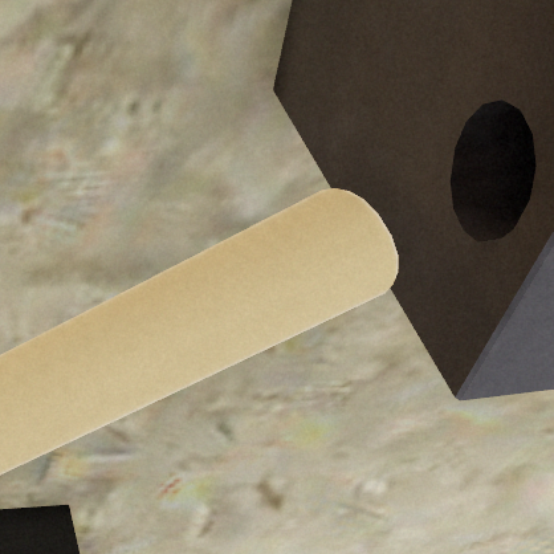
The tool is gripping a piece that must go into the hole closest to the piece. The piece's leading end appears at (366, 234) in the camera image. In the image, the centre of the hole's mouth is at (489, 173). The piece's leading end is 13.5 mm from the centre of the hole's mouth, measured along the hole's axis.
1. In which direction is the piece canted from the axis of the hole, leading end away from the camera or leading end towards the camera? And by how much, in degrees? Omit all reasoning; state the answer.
2° towards
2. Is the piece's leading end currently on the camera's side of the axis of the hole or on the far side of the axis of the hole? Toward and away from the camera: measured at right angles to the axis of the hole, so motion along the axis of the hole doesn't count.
camera's side
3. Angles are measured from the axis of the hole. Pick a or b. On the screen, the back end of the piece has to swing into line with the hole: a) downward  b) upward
b
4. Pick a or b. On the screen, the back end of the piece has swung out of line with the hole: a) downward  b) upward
a
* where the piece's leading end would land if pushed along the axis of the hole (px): (516, 206)
